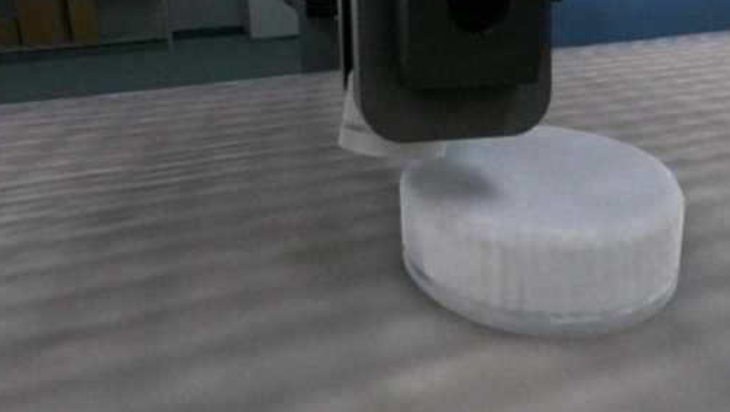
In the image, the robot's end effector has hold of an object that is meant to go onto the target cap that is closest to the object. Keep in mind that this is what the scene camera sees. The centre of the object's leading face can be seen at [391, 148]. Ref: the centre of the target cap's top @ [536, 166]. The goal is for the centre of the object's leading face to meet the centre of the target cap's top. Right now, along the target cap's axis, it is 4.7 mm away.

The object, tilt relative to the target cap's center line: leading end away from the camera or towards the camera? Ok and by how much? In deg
Towards, 12.9 degrees

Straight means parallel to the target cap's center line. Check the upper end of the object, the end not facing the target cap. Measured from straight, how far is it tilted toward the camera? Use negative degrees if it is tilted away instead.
-12.9°

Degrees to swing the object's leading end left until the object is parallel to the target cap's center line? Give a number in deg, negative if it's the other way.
-6.1

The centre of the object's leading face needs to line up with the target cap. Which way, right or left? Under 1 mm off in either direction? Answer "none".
Right

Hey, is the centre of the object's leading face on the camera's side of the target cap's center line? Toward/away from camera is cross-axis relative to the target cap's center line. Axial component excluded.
Yes

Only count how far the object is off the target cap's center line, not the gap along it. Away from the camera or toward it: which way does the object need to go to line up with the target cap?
away

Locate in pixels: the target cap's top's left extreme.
[404, 164]

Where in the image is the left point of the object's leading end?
[338, 141]

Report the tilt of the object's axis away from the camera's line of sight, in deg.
80.5 degrees

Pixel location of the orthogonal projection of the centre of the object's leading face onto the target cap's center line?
[537, 134]

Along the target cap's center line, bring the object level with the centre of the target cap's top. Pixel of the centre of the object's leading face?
[392, 181]
